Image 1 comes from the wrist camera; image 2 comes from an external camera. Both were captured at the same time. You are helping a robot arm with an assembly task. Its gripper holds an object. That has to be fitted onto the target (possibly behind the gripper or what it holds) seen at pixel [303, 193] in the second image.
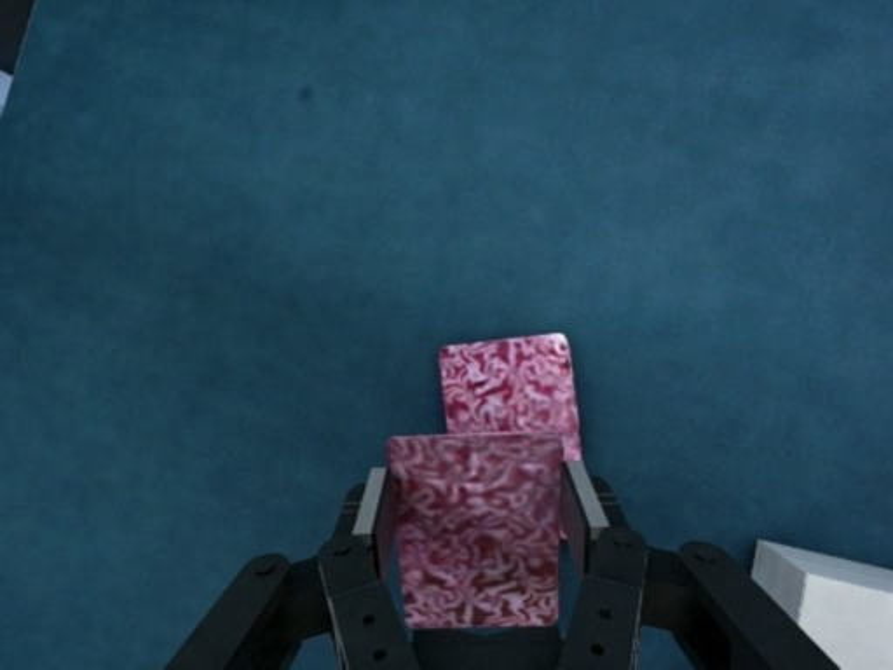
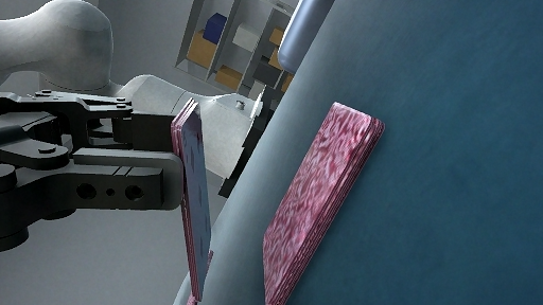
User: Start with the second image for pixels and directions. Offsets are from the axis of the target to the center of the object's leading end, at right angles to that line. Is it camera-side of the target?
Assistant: No.
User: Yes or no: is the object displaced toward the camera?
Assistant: No
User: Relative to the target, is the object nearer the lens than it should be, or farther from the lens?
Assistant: Farther
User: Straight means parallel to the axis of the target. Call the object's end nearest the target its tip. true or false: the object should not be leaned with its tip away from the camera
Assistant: false
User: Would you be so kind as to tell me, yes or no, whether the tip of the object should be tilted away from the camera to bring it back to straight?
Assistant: Yes
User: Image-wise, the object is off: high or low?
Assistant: Low
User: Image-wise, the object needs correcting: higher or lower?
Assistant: Higher
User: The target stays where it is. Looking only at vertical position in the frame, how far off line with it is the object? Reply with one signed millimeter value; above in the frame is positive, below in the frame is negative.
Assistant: -20.1 mm
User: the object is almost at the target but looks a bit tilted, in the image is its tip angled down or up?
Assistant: its tip is angled up.
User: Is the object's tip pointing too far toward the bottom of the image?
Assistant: No
